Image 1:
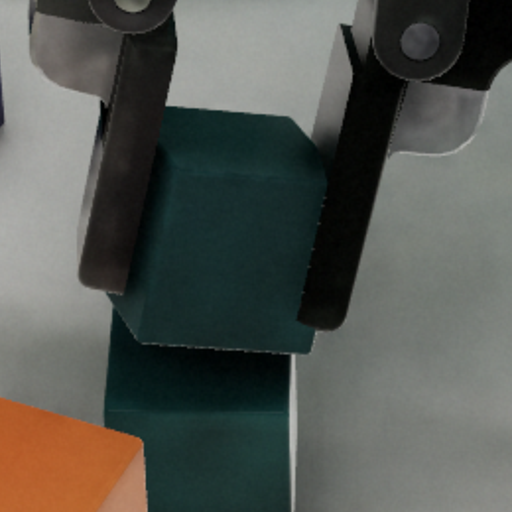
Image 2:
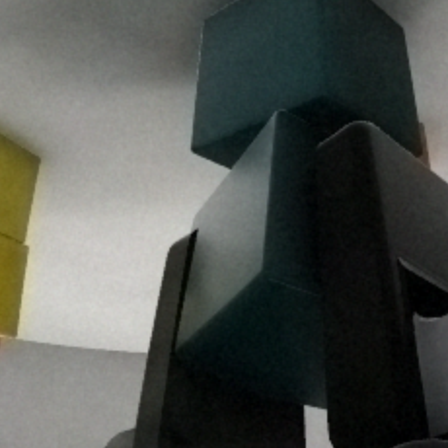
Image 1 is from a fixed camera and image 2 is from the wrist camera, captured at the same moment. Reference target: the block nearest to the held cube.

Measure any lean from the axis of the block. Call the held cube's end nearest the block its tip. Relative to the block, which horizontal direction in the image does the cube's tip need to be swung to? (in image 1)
Right
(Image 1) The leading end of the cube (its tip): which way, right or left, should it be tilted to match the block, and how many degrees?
Right, 14°
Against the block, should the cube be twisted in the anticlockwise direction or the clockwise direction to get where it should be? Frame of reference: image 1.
clockwise
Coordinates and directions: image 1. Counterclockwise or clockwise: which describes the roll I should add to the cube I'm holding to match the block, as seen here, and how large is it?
Clockwise, 18°.
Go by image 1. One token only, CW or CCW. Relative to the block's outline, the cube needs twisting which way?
CW
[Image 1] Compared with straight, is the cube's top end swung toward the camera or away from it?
The top end is swung away from the camera.
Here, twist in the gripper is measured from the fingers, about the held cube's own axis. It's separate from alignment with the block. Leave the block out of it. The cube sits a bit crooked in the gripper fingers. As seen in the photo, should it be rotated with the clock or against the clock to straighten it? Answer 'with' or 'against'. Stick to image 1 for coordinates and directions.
with
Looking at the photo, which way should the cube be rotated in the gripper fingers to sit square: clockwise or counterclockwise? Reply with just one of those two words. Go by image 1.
clockwise
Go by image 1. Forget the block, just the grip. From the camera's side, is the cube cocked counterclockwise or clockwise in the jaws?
counterclockwise
